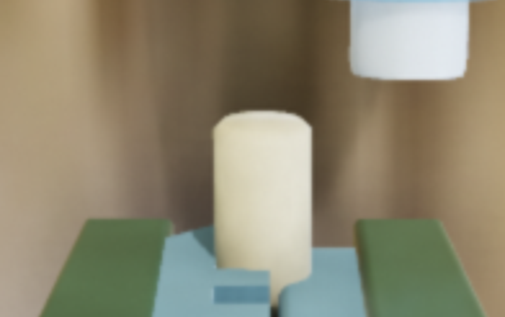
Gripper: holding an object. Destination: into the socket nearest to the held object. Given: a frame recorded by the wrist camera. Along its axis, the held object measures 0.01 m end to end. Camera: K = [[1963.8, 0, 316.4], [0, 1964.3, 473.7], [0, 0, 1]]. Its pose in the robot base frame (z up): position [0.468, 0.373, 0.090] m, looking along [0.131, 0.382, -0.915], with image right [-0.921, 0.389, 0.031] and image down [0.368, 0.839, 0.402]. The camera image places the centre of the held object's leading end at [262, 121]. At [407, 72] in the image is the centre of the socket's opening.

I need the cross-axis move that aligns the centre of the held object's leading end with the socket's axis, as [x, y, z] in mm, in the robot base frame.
[-4.9, 2.3, -1.5]
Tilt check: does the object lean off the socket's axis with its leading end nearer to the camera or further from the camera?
nearer
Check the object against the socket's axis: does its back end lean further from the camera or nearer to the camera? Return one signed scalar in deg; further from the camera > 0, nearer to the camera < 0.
6
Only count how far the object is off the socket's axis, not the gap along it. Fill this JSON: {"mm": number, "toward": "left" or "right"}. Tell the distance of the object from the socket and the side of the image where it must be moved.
{"mm": 5.3, "toward": "right"}
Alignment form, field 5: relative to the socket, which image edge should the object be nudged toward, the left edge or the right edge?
Right edge
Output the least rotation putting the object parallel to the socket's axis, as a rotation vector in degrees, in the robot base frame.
[6, -2, 0]
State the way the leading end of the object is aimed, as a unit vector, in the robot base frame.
[-0.39, -0.92, 0.01]
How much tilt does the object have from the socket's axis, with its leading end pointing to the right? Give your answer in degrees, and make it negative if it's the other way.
0
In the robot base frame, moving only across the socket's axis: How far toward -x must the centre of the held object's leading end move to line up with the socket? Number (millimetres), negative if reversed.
4.9
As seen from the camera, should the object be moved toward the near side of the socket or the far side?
far
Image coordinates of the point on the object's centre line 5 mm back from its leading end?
[263, 253]
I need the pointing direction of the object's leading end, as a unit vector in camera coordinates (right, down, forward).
[0.00, -0.91, -0.41]
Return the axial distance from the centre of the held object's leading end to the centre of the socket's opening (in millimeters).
1.6 mm
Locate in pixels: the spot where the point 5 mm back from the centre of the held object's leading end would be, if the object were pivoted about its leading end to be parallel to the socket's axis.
[262, 256]
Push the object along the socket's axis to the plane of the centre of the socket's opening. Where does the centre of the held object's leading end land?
[262, 77]
